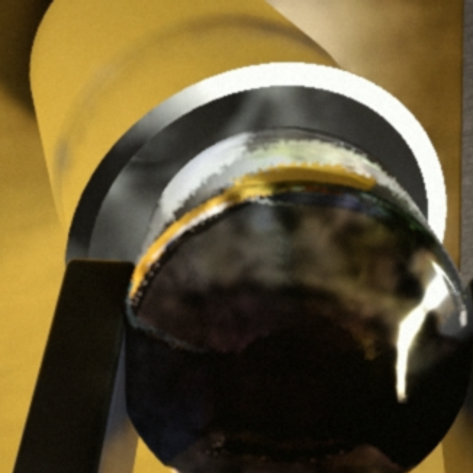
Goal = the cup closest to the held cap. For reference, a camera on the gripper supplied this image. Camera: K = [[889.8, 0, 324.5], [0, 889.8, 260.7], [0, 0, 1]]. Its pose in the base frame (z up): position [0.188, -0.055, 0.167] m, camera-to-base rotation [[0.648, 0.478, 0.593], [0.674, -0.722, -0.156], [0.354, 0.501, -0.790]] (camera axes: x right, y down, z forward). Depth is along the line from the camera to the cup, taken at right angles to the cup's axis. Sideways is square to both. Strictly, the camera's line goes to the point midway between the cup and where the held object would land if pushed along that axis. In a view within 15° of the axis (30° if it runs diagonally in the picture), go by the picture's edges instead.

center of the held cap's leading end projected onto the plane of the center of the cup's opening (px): [259, 223]
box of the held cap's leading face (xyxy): [142, 125, 423, 389]
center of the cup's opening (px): [267, 251]

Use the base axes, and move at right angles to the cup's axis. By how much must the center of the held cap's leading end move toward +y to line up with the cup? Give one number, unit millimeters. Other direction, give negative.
-2.7

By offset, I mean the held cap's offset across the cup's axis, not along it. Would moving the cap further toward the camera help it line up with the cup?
No

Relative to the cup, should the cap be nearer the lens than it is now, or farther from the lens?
Farther

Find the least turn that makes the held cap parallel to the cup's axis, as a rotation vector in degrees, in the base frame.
[-3, 19, 0]
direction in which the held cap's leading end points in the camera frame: [-0.09, -0.35, 0.93]
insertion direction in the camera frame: [-0.35, -0.50, 0.79]

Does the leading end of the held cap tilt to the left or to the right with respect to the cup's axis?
right

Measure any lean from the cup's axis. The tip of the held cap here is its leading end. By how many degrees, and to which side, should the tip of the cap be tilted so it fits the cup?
8° to the left

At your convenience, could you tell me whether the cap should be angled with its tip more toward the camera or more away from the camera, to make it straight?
Toward
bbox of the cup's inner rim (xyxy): [87, 82, 425, 391]
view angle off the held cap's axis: 21°
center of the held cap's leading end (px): [285, 264]
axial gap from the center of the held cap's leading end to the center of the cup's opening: 11.8 mm
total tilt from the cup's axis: 19°
